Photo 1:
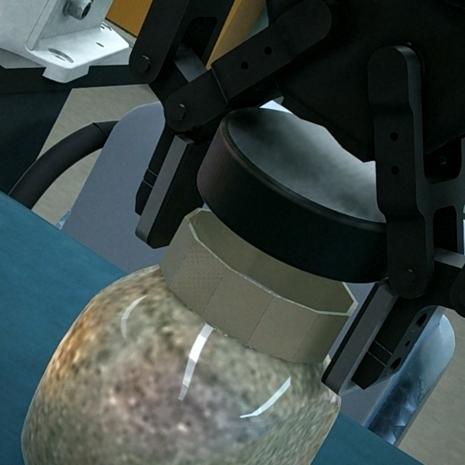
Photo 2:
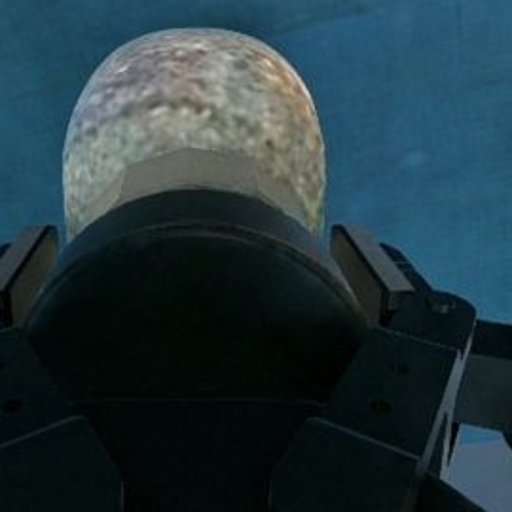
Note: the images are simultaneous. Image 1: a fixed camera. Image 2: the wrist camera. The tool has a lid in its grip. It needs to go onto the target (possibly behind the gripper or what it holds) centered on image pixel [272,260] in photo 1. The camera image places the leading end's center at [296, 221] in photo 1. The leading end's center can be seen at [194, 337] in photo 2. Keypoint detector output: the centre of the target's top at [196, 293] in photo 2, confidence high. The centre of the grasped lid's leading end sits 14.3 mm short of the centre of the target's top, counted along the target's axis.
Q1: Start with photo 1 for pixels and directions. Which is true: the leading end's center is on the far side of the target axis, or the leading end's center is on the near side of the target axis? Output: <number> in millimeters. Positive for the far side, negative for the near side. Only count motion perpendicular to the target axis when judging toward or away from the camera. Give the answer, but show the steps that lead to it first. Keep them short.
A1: Photo 1: leading end at [296, 221], target at [272, 260]
Photo 2: leading end at [194, 337], target at [196, 293]
Let g be the gap along the axis, d the offset away from photo 1's camera, and s the offset to the right in photo 1
s ≈ 0.6 mm
In photo 1 it looks 13.7 mm out along the axis: 0.96 g + 0.29 d = 13.7
In photo 2 it looks 8.7 mm out along the axis: 0.59 g + 0.75 d + 0.3 s = 8.7
Solving: g = 14.2 mm, d = 0.2 mm
So: +0.2
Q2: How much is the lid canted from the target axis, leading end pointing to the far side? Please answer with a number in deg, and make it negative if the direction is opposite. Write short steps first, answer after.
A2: Leading end at [296, 221]
20 mm back along its center line: [324, 164]
If it were straight, that would be at [329, 163]
The difference has a component of 2.0 px to the near side
At about 0.74 px/mm, that's 2.0 / 0.74 = 2.7 mm
Its back end leans asin(2.7 / 20) = 8° that way, so its leading end points to the far side
So: +8
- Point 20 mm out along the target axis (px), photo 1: [304, 204]
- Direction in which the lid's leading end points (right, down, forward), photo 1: [-0.39, 0.82, 0.41]
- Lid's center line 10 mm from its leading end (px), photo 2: [195, 366]
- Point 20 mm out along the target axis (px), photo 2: [197, 355]
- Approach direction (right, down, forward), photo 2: [0.01, -0.38, 0.92]
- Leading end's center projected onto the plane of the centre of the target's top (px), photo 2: [194, 294]
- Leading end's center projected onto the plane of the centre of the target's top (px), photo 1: [273, 261]
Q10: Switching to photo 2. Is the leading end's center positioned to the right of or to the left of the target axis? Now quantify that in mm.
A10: 0.5 mm left
